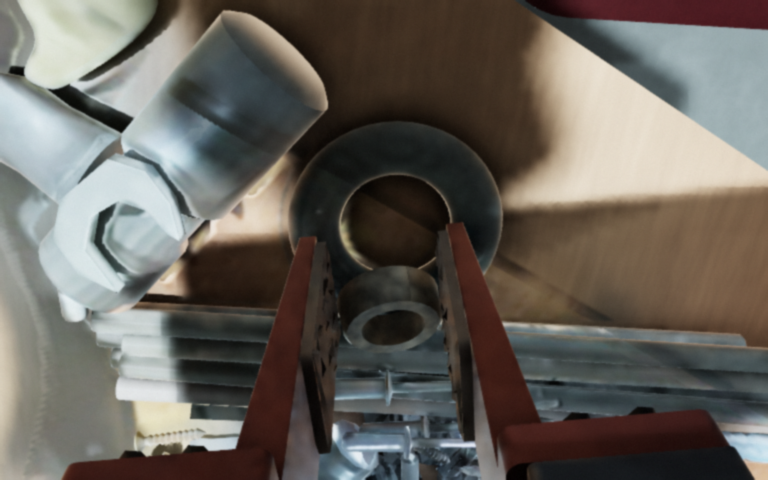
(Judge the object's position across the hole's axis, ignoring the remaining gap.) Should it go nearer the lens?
Yes

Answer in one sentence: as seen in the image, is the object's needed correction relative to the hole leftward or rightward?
Its needed correction is rightward.

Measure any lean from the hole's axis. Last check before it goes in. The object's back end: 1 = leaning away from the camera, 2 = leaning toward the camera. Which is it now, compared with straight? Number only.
1

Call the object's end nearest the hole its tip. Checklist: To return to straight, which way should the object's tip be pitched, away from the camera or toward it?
The tip should be pitched 26° away from the camera.

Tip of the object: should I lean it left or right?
Right.
